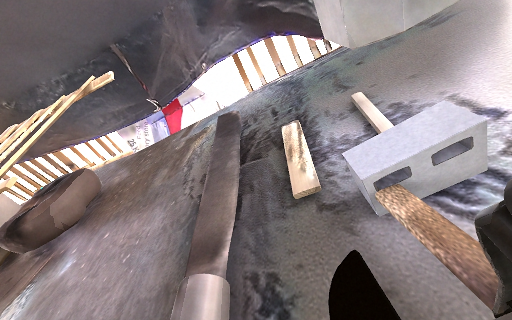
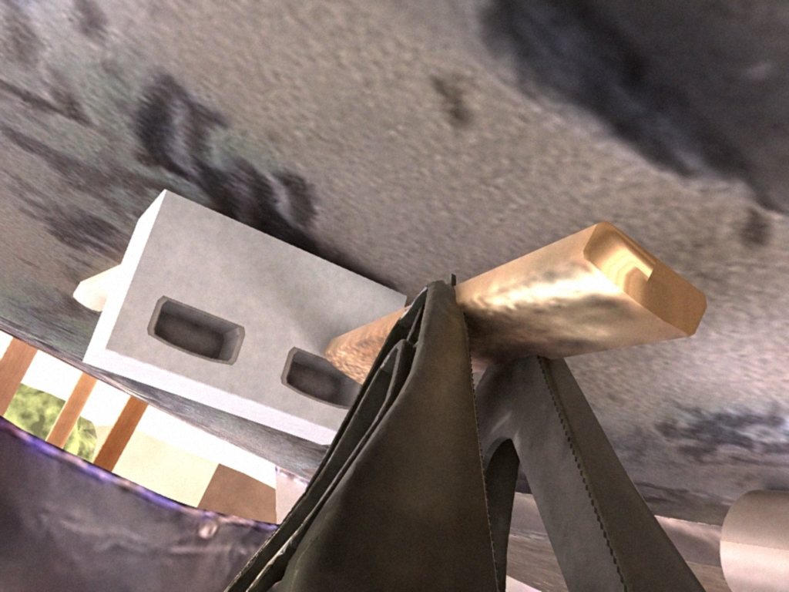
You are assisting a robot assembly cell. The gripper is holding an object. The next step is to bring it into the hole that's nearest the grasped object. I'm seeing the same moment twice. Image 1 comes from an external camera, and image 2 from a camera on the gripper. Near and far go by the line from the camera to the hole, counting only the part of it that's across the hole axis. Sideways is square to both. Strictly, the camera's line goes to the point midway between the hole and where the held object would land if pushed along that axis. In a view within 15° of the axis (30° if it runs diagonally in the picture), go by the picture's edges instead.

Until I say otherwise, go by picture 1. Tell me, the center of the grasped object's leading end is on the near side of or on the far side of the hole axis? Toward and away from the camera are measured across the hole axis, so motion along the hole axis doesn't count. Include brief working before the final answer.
Picture 1: leading end at (387, 191), hole at (392, 179)
Picture 2: leading end at (353, 364), hole at (324, 380)
Let g be the gap along the axis, d the offset away from picture 1's camera, and s the offset to the right in picture 1
s ≈ -6.4 mm
In picture 1 it looks 3.9 mm out along the axis: 0.79 g + 0.62 d + 0.02 s = 3.9
In picture 2 it looks -2.4 mm across the axis (down is positive): -0.95 d - 0.3 s = -2.4
Solving: g = 1.5 mm, d = 4.5 mm
So: Far side
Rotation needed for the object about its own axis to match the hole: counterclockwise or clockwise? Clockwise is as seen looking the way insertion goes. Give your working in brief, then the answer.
Across its leading end, its midline runs from (374, 196) to (399, 186)
Matched to the hole, that would run from (375, 198) to (399, 184)
So it's rolled about 14° clockwise
So: Counterclockwise
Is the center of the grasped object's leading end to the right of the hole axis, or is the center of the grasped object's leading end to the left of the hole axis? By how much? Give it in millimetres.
6.4 mm left
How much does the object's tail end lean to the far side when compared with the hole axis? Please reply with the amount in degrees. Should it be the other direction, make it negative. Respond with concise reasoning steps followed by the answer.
If it were straight, the object would be seen about 53° from end-on
It's seen about 52° from end-on
Its tail end leans 53 - 52 = 1° to the near side, so its leading end points to the far side
So: -1
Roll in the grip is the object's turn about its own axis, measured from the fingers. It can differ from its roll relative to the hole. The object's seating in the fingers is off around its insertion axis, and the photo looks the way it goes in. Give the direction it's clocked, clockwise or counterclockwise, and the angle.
clockwise, 8°
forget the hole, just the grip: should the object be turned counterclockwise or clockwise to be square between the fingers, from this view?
counterclockwise
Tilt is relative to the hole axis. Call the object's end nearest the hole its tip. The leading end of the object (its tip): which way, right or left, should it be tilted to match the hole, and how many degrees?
Right, 8°
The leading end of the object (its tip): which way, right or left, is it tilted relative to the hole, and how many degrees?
Left, 8°
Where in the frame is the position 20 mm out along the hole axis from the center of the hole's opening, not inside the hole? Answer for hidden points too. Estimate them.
(416, 204)
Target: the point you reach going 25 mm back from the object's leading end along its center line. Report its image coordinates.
(423, 221)
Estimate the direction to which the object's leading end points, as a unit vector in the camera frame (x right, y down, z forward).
[-0.16, -0.44, 0.88]
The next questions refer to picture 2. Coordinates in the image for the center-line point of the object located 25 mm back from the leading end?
(388, 354)
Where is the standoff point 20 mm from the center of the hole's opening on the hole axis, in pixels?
(361, 373)
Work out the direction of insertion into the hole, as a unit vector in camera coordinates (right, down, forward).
[-0.47, 0.17, 0.86]
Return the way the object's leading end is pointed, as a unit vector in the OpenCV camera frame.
[-0.34, 0.16, 0.93]
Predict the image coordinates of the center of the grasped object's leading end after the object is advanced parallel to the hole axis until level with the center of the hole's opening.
(350, 365)
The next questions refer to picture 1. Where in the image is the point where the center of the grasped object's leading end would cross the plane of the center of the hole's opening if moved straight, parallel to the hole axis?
(385, 189)
